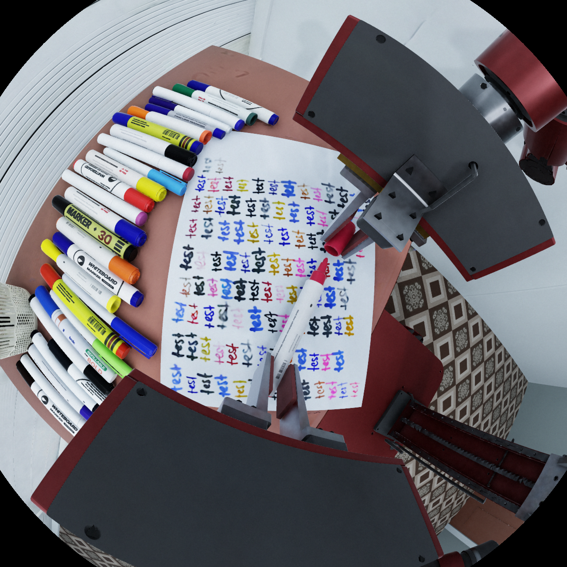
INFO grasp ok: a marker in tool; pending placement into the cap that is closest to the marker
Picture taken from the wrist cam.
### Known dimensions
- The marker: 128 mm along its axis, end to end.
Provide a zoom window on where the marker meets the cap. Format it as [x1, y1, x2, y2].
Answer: [280, 220, 380, 320]
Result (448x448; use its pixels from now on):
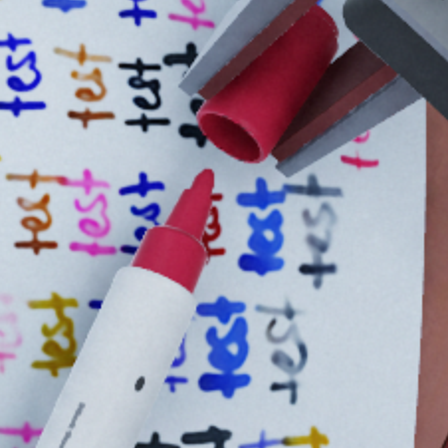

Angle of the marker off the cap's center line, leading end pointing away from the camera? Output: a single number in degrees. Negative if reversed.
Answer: +1

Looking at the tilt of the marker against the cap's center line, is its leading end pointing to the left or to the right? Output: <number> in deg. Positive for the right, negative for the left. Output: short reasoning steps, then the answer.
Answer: Leading end at (210, 168)
50 mm back along its center line: (108, 396)
If it were straight, that would be at (66, 371)
The difference has a component of 48.8 px to the right
At about 5.35 px/mm, that's 48.8 / 5.35 = 9.1 mm
Its tail end leans asin(9.1 / 50) = 10° that way, so its leading end points to the left
So: -10

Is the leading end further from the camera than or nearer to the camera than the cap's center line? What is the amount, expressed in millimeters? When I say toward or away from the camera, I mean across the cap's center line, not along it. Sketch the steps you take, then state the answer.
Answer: Leading end at (210, 168), cap at (230, 137)
Gap along the axis ≈ 5.7 mm
Pushed straight in, it lands at (225, 146)
Its miss has a component of 10.0 px further from the camera
Scale that way ≈ 2.06 px/mm
Offset = 10.0 / 2.06 = 4.9 mm
So: further, 4.9 mm

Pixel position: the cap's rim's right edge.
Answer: (259, 158)

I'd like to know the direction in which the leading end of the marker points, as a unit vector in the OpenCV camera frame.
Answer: [0.43, -0.88, 0.22]

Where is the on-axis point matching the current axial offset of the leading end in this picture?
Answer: (214, 159)

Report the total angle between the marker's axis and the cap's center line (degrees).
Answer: 11°

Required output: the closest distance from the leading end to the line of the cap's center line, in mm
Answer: 4.9 mm
